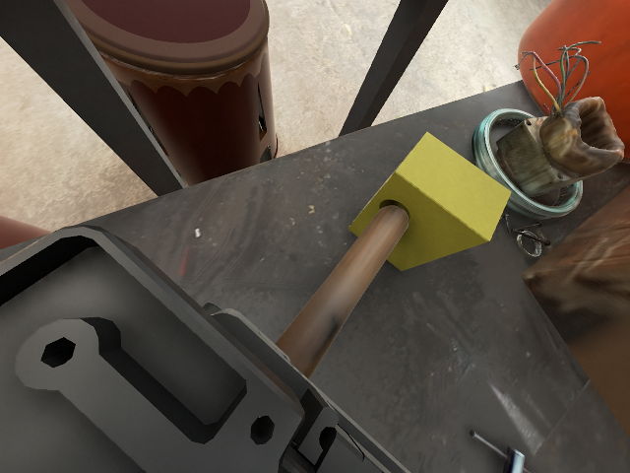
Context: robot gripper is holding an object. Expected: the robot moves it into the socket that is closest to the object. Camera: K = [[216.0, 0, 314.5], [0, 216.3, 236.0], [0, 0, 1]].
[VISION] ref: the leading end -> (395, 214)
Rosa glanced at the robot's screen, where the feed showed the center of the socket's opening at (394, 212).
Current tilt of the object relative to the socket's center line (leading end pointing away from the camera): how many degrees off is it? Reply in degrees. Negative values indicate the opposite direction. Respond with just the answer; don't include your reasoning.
5
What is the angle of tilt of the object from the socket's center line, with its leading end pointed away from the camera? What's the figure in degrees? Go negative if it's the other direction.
5
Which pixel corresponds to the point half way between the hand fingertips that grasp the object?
(241, 417)
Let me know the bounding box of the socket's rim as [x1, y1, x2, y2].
[379, 199, 410, 223]
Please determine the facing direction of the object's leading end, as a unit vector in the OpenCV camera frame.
[0.61, -0.66, 0.44]
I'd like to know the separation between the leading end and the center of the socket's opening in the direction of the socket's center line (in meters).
0.0012
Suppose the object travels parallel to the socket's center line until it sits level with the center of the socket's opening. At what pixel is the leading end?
(396, 213)
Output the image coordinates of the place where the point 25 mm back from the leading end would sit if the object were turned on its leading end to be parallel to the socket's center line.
(377, 240)
